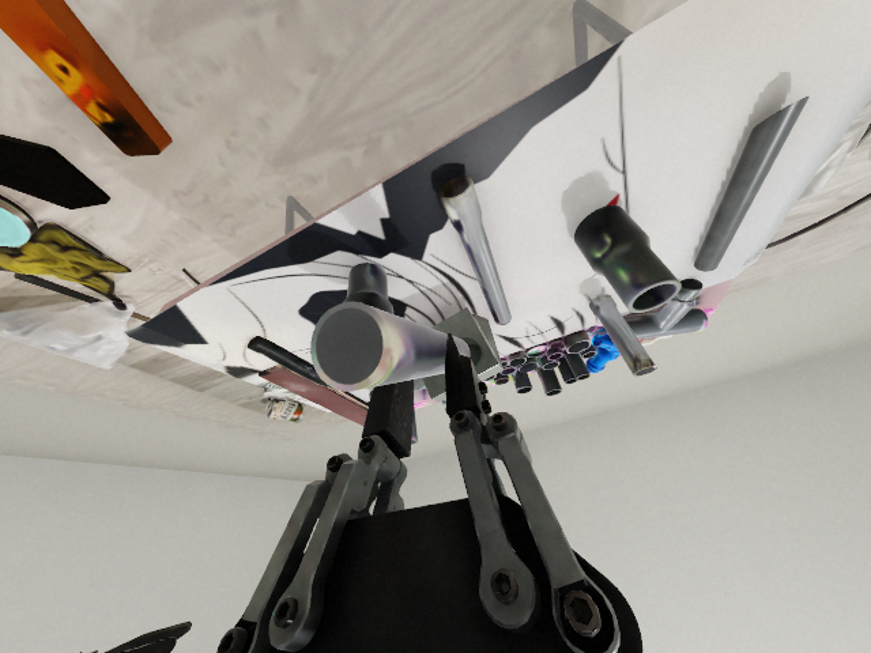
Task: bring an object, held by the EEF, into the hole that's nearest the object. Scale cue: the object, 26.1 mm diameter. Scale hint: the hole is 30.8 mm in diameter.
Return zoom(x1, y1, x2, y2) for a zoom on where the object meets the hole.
zoom(390, 290, 530, 430)
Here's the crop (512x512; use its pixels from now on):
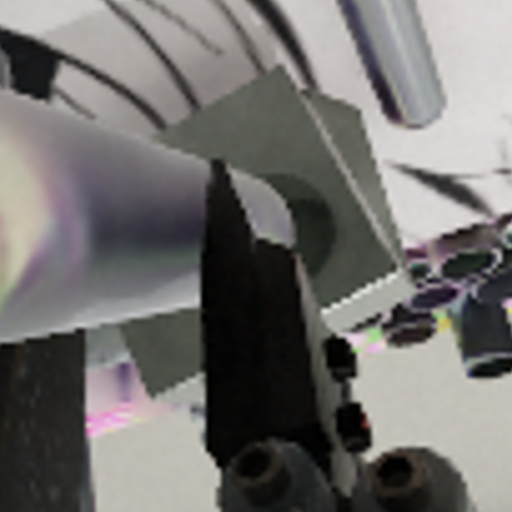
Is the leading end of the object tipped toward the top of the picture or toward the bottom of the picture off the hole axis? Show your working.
Leading end at (232, 235)
50 mm back along its center line: (166, 230)
If it were straight, that would be at (153, 185)
The difference has a component of 44.5 px toward the bottom of the picture
At about 5.92 px/mm, that's 44.5 / 5.92 = 7.5 mm
Its back end leans asin(7.5 / 50) = 9° that way, so its leading end points toward the top of the picture
So: up
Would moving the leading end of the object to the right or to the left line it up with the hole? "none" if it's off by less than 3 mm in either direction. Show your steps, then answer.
Leading end at (232, 235), hole at (275, 232)
Gap along the axis ≈ 49.8 mm
Pushed straight in, it lands at (283, 267)
Its miss has a component of 7.1 px to the right
Scale that way ≈ 3.85 px/mm
Offset = 7.1 / 3.85 = 1.8 mm
So: none
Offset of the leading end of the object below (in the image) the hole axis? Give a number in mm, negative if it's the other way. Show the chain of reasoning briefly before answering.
Leading end at (232, 235), hole at (275, 232)
Gap along the axis ≈ 49.8 mm
Pushed straight in, it lands at (283, 267)
Its miss has a component of 35.5 px toward the bottom of the picture
Scale that way ≈ 3.85 px/mm
Offset = 35.5 / 3.85 = 9.2 mm
So: 9.2
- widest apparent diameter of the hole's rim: 120 px
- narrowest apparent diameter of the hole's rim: 116 px
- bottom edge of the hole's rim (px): (276, 292)
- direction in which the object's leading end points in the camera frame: [0.27, 0.11, 0.96]
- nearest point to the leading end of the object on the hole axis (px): (223, 193)
